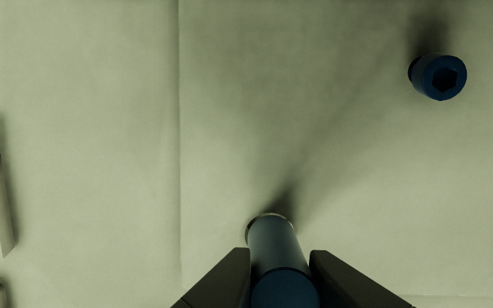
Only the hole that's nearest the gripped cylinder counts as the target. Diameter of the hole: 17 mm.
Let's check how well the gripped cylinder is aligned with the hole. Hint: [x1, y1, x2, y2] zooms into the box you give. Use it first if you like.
[170, 118, 360, 308]
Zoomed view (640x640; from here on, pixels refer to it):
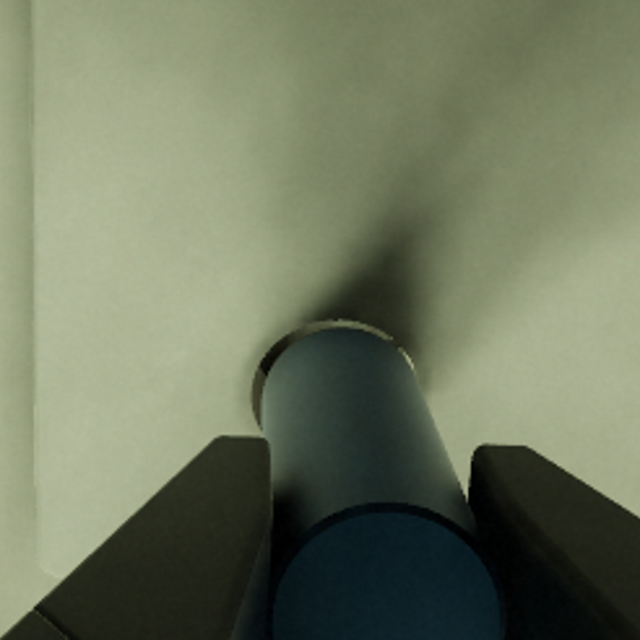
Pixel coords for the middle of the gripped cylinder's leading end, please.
x=340, y=403
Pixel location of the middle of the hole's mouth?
x=334, y=395
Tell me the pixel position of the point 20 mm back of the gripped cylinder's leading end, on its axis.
x=354, y=471
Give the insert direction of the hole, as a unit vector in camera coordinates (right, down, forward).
[-0.02, -0.33, 0.94]
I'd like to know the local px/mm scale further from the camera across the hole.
8.4
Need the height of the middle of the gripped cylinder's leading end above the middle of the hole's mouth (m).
0.005 m
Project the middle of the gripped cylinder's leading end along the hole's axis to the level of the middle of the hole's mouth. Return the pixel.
x=337, y=378
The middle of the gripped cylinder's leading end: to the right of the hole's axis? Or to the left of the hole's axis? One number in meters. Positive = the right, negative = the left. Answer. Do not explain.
0.000
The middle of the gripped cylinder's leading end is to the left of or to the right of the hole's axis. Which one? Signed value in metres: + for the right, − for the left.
0.000
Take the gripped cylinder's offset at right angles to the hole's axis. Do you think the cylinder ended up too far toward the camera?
Yes
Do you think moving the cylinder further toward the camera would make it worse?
Yes
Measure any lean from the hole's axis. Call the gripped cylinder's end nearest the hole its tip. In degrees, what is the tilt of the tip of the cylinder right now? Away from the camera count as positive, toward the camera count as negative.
+14°
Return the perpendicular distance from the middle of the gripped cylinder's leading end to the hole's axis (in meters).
0.002 m
